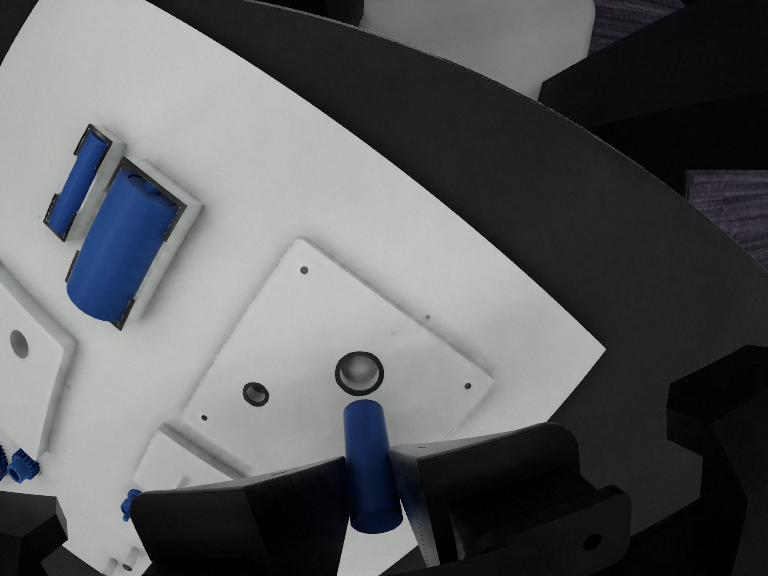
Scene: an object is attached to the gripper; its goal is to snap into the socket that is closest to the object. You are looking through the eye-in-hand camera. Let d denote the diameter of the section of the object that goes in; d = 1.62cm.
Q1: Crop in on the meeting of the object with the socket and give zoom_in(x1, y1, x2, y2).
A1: zoom_in(230, 320, 480, 570)
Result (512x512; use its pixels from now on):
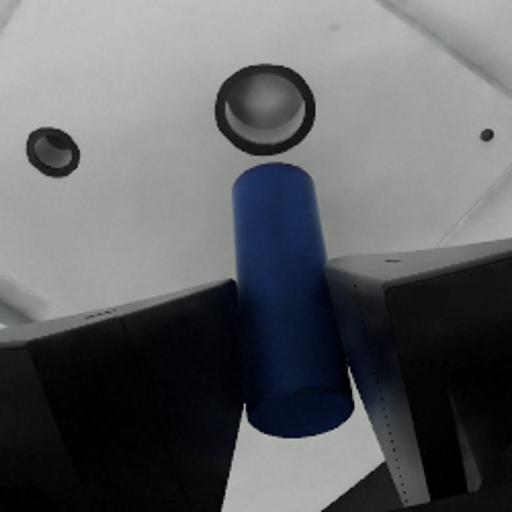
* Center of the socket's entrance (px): (265, 110)
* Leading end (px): (273, 191)
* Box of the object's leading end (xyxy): [231, 160, 315, 219]
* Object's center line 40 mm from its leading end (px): (295, 364)
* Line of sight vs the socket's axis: 25 deg
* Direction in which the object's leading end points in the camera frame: [-0.12, -0.45, 0.89]
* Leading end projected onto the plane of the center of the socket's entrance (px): (271, 134)
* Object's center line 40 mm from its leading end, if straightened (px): (278, 325)
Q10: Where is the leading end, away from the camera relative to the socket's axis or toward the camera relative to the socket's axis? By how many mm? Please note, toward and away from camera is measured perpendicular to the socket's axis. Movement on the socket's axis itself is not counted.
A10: Away, 6.1 mm
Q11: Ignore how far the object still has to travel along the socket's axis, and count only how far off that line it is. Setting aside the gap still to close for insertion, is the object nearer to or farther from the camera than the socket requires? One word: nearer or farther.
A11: farther
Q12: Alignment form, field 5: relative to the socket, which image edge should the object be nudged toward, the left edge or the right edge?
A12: Left edge
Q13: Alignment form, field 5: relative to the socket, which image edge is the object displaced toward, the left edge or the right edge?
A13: Right edge
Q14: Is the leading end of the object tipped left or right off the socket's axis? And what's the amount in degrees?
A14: Left, 3 deg
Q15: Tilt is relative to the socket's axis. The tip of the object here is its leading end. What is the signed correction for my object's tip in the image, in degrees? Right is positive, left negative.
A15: 3°
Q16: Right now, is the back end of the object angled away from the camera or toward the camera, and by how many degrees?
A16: Away from the camera, 14 degrees
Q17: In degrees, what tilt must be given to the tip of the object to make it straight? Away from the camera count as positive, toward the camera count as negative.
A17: +14°
